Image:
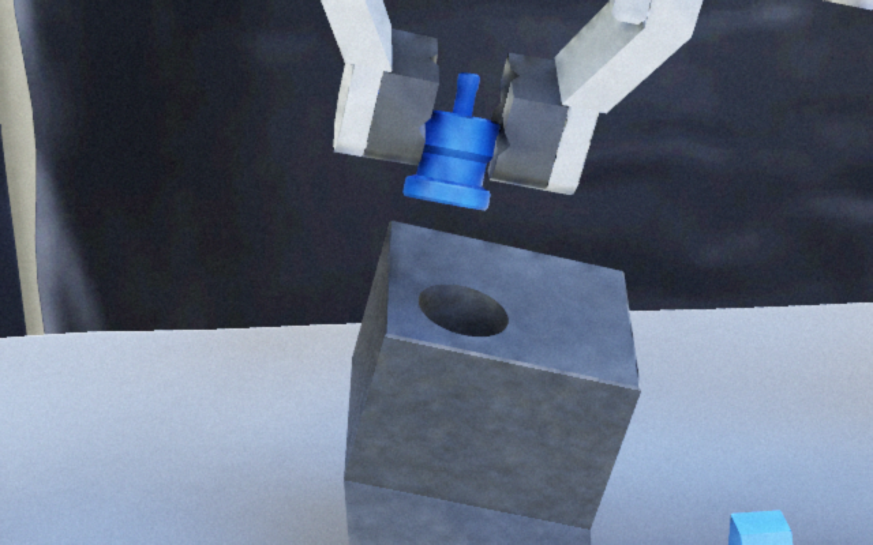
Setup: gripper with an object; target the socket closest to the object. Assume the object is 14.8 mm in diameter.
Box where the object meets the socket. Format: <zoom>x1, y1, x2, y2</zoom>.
<zoom>220, 0, 670, 450</zoom>
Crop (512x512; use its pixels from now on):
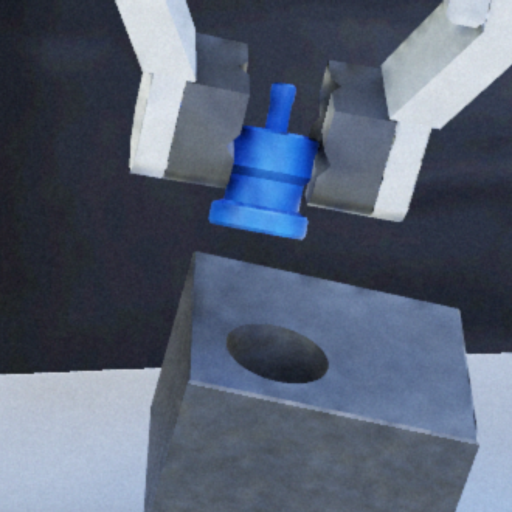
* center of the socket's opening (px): [277, 353]
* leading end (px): [256, 231]
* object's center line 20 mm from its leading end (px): [280, 99]
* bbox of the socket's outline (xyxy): [226, 323, 328, 383]
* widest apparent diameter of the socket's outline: 106 px
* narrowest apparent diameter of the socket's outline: 54 px
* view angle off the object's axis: 89°
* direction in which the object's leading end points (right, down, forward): [-0.18, 0.98, 0.05]
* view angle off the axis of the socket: 59°
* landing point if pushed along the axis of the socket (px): [229, 324]
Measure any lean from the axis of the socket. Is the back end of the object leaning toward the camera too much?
No
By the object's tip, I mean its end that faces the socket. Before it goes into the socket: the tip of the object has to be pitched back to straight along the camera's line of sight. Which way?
Away from the lens
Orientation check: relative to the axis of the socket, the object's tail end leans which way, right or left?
left
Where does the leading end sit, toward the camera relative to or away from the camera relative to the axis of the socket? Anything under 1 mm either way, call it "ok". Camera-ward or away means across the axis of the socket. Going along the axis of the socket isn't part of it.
away
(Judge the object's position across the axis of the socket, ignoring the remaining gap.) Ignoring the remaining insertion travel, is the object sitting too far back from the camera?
Yes.
